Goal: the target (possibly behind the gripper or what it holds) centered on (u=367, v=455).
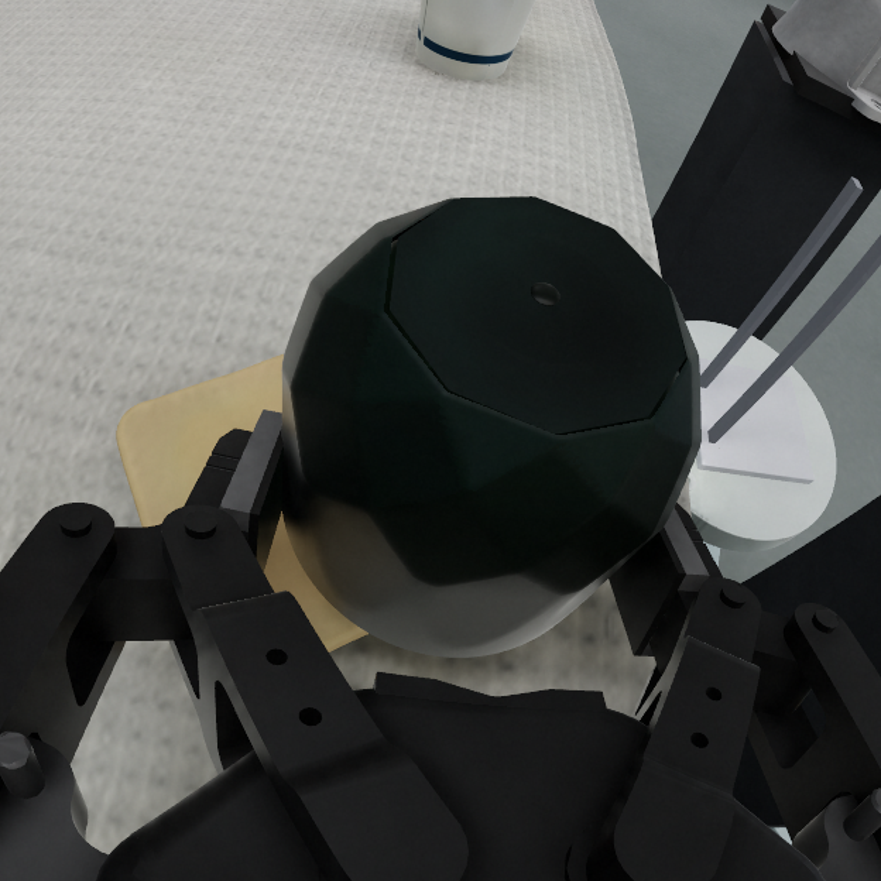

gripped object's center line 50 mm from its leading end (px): (512, 360)
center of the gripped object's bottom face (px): (452, 490)
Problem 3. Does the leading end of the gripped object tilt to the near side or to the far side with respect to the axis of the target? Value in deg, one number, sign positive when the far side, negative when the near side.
-1
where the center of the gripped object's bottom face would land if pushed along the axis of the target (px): (444, 507)
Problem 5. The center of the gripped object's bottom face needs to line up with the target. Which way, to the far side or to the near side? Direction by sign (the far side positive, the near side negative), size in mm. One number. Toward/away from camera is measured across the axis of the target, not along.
6.9
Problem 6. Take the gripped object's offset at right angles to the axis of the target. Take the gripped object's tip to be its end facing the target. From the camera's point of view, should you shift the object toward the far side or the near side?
The far side
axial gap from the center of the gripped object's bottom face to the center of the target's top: 9.8 mm
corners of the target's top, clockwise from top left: (104, 411), (485, 286), (627, 485), (204, 691)
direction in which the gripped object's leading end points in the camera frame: [-0.18, 0.60, 0.78]
